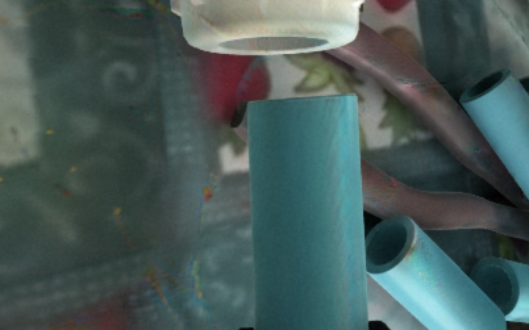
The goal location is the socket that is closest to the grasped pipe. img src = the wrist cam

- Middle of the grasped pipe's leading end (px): [301, 95]
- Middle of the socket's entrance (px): [273, 44]
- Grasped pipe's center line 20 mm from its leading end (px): [306, 201]
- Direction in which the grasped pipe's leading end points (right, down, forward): [-0.04, -1.00, 0.05]
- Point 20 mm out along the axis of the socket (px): [277, 142]
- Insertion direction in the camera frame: [-0.04, -1.00, 0.04]
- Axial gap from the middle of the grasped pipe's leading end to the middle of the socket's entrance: 10.9 mm
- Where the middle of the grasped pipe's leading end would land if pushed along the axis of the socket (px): [299, 38]

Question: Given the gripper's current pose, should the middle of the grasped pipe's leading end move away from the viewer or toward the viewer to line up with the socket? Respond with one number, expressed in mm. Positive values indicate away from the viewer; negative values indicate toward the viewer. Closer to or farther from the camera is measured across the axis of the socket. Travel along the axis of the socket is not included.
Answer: +7.3

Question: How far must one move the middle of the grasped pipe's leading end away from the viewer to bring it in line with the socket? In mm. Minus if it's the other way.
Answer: +7.3
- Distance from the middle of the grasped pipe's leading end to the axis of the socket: 9.0 mm
